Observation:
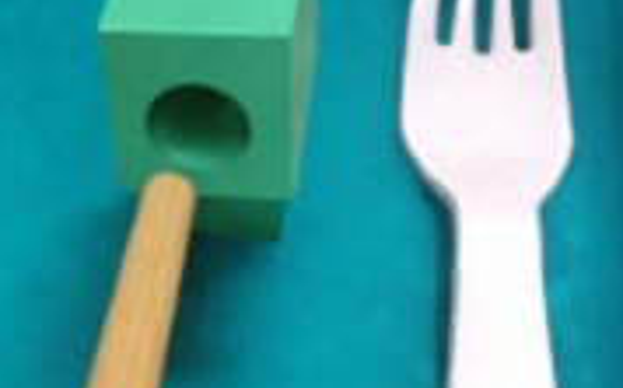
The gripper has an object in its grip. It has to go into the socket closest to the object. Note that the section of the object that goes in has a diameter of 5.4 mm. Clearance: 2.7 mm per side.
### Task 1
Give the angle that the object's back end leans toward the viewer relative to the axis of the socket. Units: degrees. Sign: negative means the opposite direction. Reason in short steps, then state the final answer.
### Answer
Leading end at [170, 189]
10 mm back along its center line: [154, 258]
If it were straight, that would be at [152, 261]
The difference has a component of 2.8 px toward the viewer
At about 8.01 px/mm, that's 2.8 / 8.01 = 0.3 mm
Its back end leans asin(0.3 / 10) = 2° that way, so its leading end points away from the viewer
=> 2
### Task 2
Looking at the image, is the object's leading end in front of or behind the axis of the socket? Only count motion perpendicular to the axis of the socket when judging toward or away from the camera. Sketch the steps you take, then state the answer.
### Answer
Leading end at [170, 189], socket at [197, 127]
Gap along the axis ≈ 11.9 mm
Pushed straight in, it lands at [190, 113]
Its miss has a component of 12.3 px toward the viewer
Scale that way ≈ 7.75 px/mm
Offset = 12.3 / 7.75 = 1.6 mm
=> In front
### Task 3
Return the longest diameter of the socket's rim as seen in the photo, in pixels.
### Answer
108
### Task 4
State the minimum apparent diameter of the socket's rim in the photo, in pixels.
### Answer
83
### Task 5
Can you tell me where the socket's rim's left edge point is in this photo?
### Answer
[145, 114]
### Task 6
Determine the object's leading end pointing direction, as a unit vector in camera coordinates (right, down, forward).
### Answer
[0.20, -0.62, 0.76]
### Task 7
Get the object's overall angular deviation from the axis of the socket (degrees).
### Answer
2
